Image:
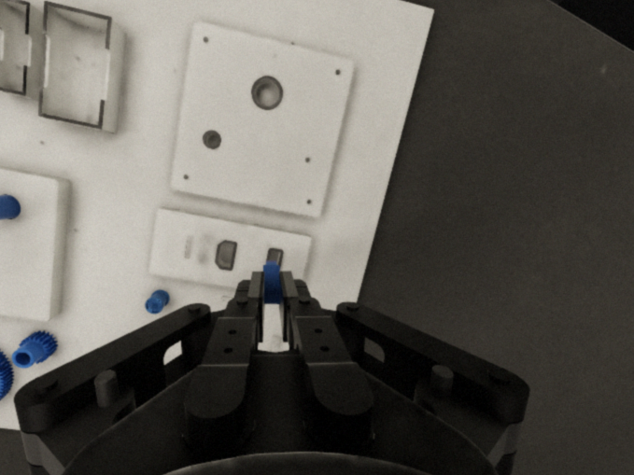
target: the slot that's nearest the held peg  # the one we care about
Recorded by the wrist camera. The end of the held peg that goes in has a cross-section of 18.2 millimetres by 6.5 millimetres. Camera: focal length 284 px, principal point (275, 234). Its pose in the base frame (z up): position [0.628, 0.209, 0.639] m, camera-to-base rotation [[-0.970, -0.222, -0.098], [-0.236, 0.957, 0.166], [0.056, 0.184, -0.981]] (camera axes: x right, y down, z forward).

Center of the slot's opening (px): (273, 263)
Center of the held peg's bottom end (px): (271, 273)
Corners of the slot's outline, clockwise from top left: (271, 250), (280, 252), (275, 276), (266, 274)
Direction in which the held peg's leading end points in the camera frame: [-0.03, -0.31, 0.95]
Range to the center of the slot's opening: 21.8 cm
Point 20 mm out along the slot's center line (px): (274, 271)

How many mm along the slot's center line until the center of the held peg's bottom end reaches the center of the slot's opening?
Hard to tell at this size: probably 34 to 57 mm. A closer look would settle it.
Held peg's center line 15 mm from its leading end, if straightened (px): (272, 282)
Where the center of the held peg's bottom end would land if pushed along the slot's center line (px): (268, 256)

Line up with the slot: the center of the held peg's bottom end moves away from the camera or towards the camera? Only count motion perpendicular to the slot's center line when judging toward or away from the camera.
Away

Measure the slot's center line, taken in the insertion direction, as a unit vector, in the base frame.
[0.00, 0.00, -1.00]

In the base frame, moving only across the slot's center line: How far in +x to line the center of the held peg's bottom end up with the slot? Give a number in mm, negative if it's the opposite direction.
-4.6

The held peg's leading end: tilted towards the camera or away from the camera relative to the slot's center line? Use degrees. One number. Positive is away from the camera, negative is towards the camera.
-7

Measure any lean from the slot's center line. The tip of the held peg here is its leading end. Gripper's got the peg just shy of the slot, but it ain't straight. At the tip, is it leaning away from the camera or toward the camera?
Toward

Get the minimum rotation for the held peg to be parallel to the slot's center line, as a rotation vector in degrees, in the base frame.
[8, 0, 0]

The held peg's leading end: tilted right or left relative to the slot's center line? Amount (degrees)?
3° right

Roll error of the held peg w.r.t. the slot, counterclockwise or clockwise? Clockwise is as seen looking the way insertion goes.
Counterclockwise

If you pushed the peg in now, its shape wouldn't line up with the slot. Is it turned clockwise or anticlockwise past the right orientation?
It's turned anticlockwise past it.
